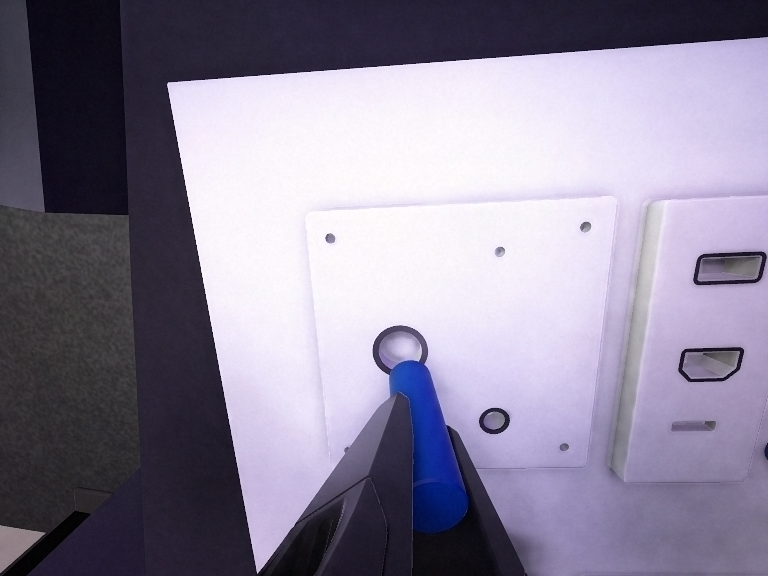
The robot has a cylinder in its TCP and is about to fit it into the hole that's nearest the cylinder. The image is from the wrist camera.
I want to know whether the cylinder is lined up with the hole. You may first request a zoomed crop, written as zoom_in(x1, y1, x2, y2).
zoom_in(230, 230, 510, 510)
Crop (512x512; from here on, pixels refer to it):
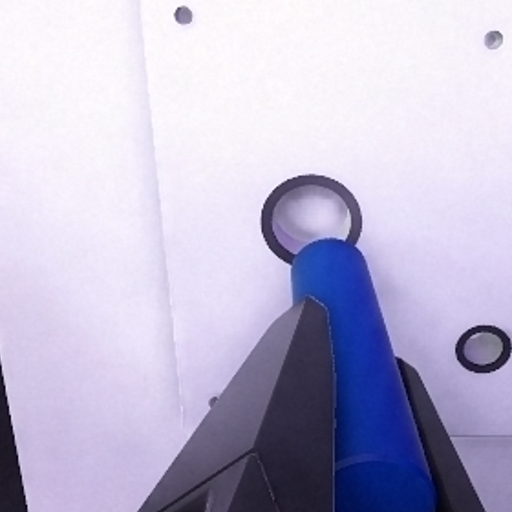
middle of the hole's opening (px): (311, 222)
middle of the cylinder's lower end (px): (328, 270)
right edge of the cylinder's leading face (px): (367, 267)
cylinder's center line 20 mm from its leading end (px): (340, 338)
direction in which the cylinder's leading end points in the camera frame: [-0.02, -0.29, 0.96]
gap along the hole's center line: 5.2 mm
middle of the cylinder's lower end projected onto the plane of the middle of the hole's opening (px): (327, 258)
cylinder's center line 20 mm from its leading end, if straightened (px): (334, 331)
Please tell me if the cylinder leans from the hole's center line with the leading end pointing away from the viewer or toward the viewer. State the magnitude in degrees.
4° toward
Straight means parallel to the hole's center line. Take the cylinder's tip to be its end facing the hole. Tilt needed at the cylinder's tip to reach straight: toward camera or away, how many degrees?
Away, 4°
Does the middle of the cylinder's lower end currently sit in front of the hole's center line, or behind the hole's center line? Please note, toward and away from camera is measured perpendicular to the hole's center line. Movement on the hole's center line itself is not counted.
behind
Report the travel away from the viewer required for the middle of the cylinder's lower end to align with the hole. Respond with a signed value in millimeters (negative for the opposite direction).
-8.7
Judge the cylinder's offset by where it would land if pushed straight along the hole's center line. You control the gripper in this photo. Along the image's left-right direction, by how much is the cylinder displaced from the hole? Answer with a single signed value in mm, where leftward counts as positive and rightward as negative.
-3.1 mm
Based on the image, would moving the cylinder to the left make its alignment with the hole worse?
No
